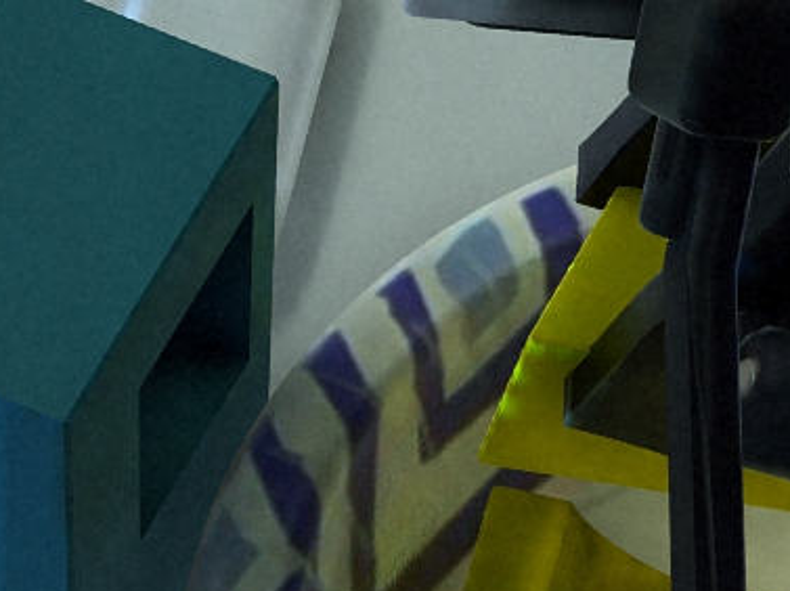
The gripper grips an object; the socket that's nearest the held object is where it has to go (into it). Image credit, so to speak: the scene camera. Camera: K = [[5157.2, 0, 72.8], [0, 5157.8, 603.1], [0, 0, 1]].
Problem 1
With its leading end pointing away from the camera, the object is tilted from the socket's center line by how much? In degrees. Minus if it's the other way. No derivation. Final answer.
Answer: -8
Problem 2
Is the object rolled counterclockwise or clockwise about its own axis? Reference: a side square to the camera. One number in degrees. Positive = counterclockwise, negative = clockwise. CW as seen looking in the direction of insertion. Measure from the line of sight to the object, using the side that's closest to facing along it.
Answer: -32
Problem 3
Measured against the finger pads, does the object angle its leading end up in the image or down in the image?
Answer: Up
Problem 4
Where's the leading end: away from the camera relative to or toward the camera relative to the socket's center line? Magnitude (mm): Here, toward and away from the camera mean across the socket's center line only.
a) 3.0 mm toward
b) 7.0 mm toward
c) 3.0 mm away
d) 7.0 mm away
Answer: d
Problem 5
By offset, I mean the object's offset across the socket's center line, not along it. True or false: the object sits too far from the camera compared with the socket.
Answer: True
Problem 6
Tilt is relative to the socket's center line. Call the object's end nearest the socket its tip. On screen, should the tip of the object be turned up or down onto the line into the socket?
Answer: down
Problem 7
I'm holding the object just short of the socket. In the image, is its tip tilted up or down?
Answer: Up
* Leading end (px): (549,317)
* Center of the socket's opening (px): (195,374)
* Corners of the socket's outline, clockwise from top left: (253,201), (249,360), (139,543), (138,389)
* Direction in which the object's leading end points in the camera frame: [-0.87, -0.48, 0.11]
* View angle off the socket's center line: 76°
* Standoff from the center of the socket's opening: 33.3 mm
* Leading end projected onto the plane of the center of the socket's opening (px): (280,208)
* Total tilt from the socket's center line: 10°
